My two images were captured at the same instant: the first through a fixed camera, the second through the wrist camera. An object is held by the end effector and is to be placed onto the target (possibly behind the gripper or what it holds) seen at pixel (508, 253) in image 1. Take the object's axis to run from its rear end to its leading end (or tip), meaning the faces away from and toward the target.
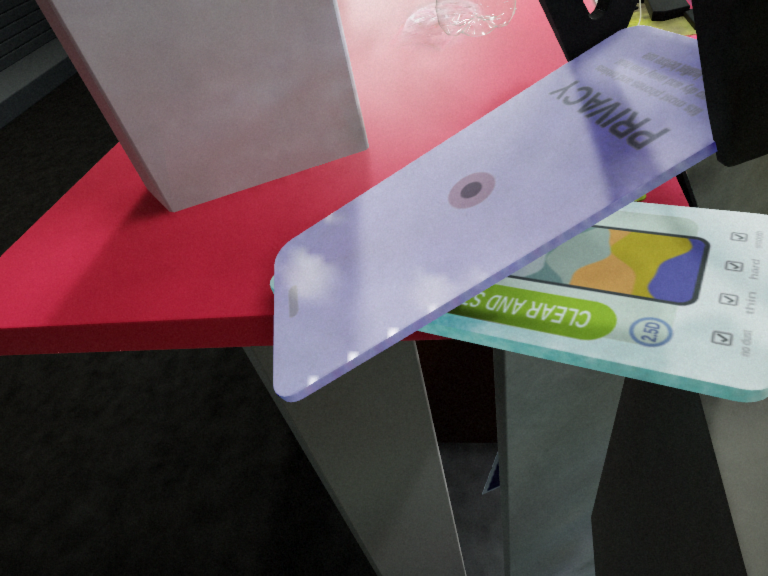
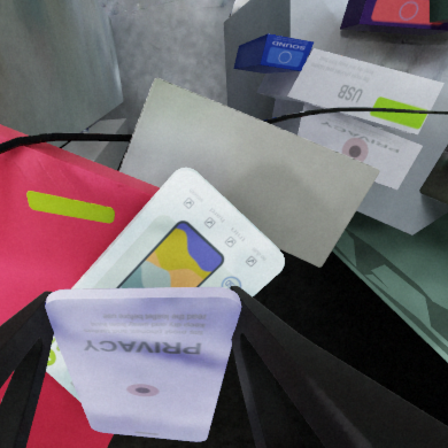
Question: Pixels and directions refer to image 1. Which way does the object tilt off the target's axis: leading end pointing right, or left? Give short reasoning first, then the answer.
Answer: Leading end at (476, 199)
10 mm back along its center line: (464, 174)
If it were straight, that would be at (474, 170)
The difference has a component of 10.8 px left
At about 3.57 px/mm, that's 10.8 / 3.57 = 3.0 mm
Its rear end leans asin(3.0 / 10) = 17° that way, so its leading end points right
Answer: right
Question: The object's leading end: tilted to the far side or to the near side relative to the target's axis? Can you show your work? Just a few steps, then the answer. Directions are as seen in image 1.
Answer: Leading end at (476, 199)
10 mm back along its center line: (464, 174)
If it were straight, that would be at (474, 170)
The difference has a component of 2.0 px to the near side
At about 1.9 px/mm, that's 2.0 / 1.9 = 1.1 mm
Its rear end leans asin(1.1 / 10) = 6° that way, so its leading end points to the far side
Answer: far side
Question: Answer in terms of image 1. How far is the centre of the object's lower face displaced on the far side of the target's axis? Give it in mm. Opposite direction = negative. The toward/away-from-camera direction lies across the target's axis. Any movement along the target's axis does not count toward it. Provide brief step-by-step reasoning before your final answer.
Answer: Image 1: leading end at (476, 199), target at (508, 253)
Image 2: leading end at (144, 380), target at (140, 316)
Let g be the gap along the axis, d the offset away from image 1's camera, and s the offset to the right in image 1
s ≈ -9.2 mm
In image 1 it looks 16.2 mm out along the axis: 0.76 g + 0.65 d + 0.02 s = 16.2
In image 2 it looks 3.6 mm across the axis (right is positive): -0.95 d + 0.3 s = 3.6
Solving: g = 27.3 mm, d = -6.7 mm
Answer: -6.7
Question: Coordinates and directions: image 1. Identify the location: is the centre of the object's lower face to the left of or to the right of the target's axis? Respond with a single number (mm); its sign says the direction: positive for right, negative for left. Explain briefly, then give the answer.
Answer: Leading end at (476, 199), target at (508, 253)
Gap along the axis ≈ 27.5 mm
Pushed straight on, it lands at (481, 267)
Its miss has a component of 28.0 px left
Scale that way ≈ 3.03 px/mm
Offset = 28.0 / 3.03 = 9.2 mm
Answer: -9.2
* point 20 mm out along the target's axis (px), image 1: (508, 204)
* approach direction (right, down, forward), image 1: [0.18, 0.71, 0.68]
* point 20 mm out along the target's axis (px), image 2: (138, 347)
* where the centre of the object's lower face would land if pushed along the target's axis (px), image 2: (145, 332)
